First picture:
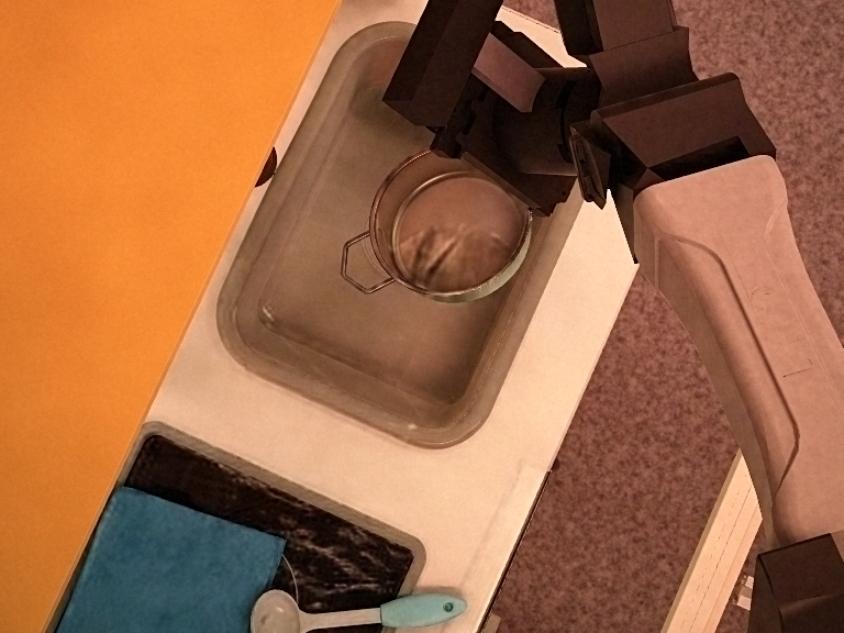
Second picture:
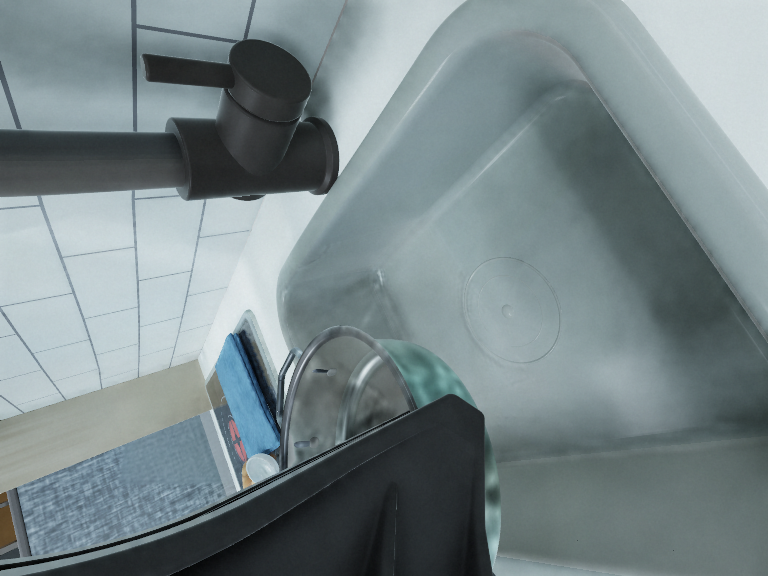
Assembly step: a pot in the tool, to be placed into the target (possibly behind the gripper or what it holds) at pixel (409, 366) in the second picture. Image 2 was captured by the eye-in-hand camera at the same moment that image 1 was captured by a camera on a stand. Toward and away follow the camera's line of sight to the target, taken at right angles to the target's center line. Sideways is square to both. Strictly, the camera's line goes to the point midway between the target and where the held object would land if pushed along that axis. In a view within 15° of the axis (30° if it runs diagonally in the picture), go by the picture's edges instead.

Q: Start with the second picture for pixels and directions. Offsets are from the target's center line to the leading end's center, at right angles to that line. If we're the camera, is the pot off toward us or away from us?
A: toward us
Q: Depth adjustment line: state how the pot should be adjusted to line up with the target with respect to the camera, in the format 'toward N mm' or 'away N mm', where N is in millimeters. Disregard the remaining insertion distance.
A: away 1.3 mm
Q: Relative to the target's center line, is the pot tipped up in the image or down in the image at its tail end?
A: Up
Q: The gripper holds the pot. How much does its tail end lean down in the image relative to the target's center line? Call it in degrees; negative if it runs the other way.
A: -18
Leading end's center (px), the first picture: (460, 236)
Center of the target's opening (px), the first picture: (409, 228)
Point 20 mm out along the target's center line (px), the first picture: (409, 223)
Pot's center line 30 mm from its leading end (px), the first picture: (448, 217)
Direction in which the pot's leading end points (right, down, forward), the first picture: [0.25, 0.32, 0.91]
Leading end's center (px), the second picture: (407, 464)
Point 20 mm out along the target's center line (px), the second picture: (373, 383)
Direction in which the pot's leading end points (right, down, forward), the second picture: [0.82, 0.11, 0.57]
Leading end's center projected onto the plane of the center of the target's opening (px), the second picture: (450, 435)
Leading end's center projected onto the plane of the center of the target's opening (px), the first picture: (459, 242)
